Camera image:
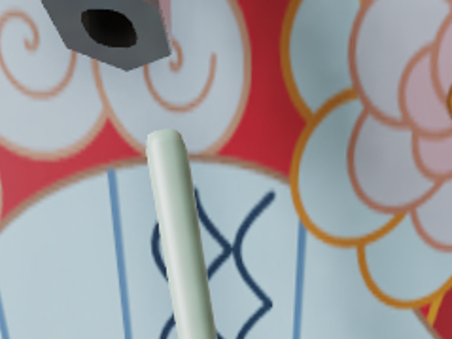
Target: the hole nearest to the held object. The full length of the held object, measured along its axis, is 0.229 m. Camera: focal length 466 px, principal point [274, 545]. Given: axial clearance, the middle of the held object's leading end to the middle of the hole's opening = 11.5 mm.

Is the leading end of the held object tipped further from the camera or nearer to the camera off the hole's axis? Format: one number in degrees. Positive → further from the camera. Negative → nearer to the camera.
6.8
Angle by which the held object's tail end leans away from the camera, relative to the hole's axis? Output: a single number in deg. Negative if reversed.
-6.8
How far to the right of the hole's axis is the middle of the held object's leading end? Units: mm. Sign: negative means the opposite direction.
7.1
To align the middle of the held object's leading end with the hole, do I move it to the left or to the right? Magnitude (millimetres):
left, 7.1 mm
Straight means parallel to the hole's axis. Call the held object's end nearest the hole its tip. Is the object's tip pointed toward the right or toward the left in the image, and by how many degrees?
Toward the left, 8.8°
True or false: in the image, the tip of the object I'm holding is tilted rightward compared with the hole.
False
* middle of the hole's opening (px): [109, 29]
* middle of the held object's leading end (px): [164, 134]
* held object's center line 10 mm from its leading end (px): [177, 210]
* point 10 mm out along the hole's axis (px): [114, 117]
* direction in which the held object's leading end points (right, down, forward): [-0.14, -0.97, -0.22]
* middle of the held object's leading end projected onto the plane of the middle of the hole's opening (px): [162, 35]
